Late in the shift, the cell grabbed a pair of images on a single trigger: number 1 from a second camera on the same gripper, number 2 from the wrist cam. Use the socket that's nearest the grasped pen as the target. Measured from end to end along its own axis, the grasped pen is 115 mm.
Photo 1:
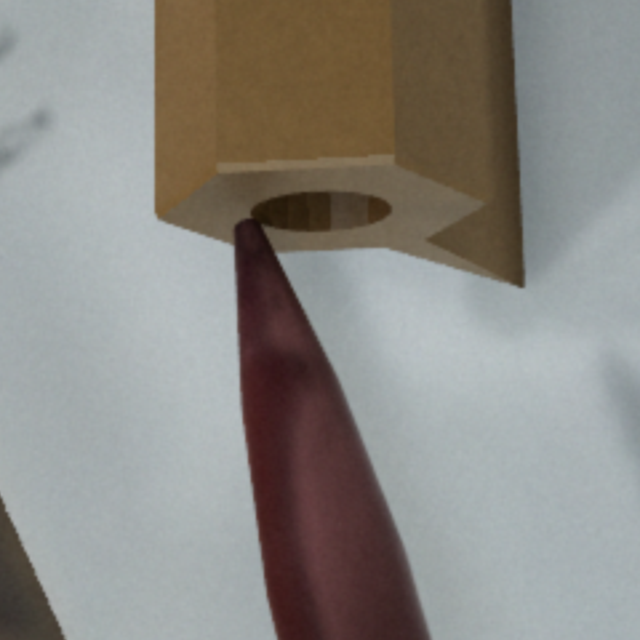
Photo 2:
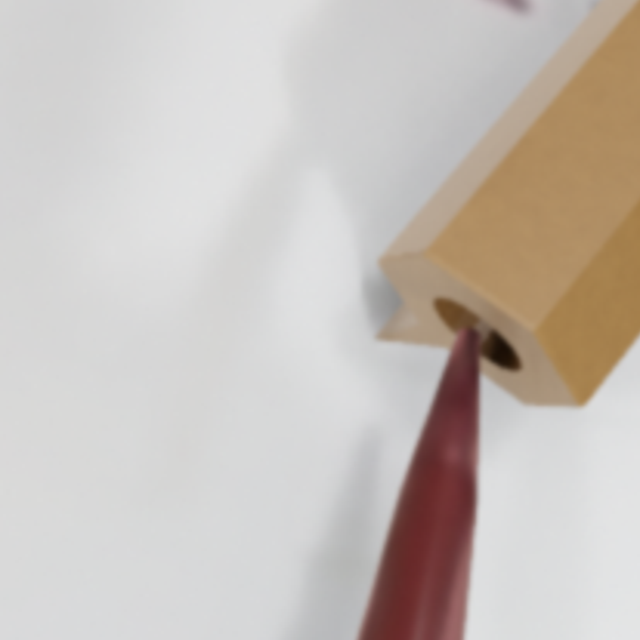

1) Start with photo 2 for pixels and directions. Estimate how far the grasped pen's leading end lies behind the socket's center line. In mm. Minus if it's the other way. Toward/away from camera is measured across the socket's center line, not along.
-6.0

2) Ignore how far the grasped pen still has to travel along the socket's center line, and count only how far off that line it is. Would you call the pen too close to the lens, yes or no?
Yes

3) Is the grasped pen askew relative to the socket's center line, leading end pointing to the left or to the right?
left

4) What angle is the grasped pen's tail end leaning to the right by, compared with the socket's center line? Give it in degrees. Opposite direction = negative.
27

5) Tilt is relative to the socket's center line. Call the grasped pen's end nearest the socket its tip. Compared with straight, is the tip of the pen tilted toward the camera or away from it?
The tip is tilted 6° away from the camera.

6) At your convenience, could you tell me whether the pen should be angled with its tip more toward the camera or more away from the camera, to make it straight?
Toward

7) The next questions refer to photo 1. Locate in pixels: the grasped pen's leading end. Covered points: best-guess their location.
[245, 222]

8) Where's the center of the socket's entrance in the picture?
[320, 211]

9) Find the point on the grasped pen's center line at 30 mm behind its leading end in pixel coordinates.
[337, 574]

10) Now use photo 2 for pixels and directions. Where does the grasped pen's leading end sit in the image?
[470, 326]

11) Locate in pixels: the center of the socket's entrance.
[477, 334]

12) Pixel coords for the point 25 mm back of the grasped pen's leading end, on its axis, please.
[420, 594]

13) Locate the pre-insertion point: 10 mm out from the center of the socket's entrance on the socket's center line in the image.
[411, 414]

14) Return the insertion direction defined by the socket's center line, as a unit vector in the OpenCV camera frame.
[0.62, -0.76, 0.21]

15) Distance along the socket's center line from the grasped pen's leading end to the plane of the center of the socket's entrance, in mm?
1.6 mm

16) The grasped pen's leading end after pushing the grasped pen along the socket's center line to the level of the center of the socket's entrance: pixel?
[481, 313]

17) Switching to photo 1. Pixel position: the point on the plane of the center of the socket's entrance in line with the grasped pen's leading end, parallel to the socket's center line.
[245, 201]
